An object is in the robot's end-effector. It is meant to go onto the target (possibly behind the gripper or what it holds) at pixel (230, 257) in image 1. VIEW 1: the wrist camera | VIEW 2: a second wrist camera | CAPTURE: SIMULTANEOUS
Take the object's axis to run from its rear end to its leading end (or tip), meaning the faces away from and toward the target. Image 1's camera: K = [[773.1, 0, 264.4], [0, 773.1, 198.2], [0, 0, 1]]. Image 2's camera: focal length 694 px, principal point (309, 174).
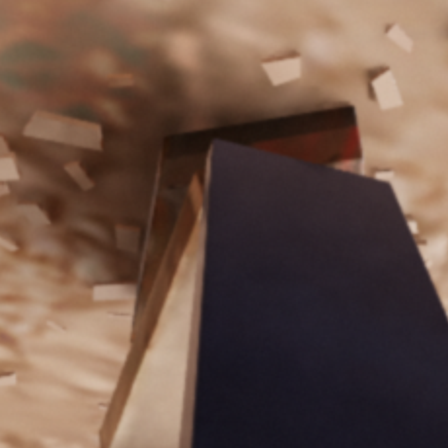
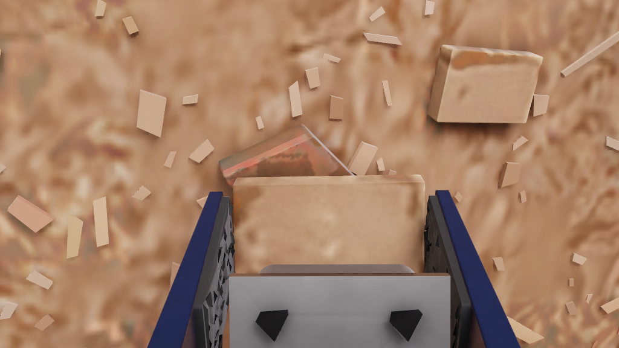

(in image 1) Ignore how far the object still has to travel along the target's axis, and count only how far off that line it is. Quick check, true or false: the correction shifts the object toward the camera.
False
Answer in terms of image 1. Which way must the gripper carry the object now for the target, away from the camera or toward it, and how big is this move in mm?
Away from the camera, 0.8 mm.
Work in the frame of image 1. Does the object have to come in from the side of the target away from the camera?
No
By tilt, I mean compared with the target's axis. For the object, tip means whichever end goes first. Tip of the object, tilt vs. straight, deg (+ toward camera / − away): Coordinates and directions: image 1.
-13°
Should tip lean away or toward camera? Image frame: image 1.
toward
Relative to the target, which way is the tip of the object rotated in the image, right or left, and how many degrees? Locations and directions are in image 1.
Left, 11 degrees
